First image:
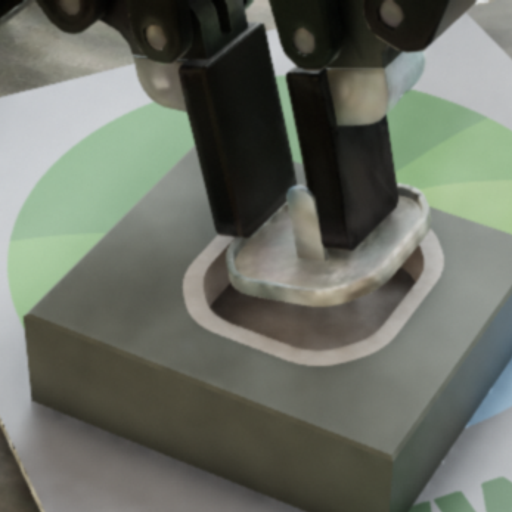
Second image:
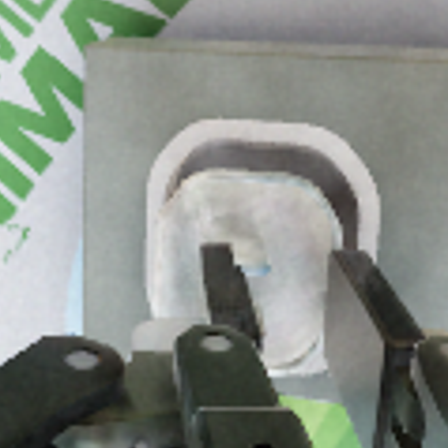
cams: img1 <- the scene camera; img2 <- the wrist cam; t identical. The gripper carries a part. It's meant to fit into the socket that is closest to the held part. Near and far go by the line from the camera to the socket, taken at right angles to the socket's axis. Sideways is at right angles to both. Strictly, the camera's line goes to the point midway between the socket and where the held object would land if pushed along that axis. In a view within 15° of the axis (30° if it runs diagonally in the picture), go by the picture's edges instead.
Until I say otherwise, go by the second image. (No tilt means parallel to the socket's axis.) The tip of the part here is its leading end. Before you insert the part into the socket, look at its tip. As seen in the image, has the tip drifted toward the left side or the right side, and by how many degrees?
The left side, 13 degrees

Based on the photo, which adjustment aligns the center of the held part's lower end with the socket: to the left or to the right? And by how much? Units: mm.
0 mm

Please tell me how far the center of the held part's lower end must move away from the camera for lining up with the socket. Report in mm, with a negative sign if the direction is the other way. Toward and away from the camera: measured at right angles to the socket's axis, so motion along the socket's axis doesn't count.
-4
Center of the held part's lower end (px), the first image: (330, 246)
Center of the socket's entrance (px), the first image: (314, 271)
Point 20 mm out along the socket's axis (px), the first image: (317, 188)
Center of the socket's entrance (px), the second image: (256, 247)
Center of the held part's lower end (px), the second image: (243, 270)
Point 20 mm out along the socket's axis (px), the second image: (240, 282)
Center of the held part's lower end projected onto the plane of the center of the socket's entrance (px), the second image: (247, 262)
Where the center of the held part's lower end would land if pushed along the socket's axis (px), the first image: (329, 264)
